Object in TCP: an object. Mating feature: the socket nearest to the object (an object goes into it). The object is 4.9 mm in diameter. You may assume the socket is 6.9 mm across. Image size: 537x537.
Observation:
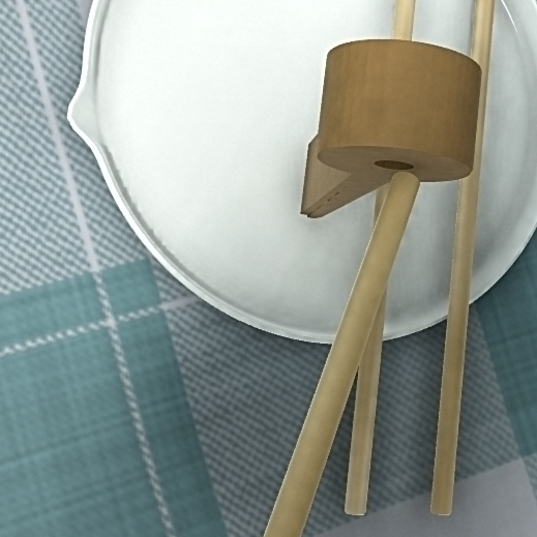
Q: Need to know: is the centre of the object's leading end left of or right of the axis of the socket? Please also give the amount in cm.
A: Right, 0.26 cm
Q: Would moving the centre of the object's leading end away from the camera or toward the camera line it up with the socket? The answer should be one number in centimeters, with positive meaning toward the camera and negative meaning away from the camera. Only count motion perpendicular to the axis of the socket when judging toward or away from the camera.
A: 0.01
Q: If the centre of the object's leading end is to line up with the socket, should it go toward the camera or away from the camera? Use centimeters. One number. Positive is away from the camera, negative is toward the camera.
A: -0.01
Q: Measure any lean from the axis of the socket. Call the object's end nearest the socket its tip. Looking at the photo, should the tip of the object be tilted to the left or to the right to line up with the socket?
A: To the left.
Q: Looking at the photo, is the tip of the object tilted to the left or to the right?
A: To the right.
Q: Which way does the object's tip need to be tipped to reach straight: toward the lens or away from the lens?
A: Toward the lens, by 23.4°.
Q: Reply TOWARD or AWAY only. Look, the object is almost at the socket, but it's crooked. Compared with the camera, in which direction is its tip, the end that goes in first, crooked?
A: AWAY
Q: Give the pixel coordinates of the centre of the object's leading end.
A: [407, 178]
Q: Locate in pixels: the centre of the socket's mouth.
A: [393, 165]
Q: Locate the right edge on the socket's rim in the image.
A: [413, 167]
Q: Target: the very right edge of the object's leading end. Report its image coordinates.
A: [420, 182]
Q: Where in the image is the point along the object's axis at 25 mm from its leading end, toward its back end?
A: [365, 299]
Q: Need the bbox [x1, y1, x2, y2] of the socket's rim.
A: [374, 160, 413, 169]
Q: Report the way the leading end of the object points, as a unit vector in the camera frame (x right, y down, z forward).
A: [0.27, -0.81, 0.52]
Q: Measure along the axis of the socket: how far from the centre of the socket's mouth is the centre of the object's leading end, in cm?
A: 0.21 cm
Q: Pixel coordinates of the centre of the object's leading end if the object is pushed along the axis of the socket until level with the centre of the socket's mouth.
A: [408, 166]
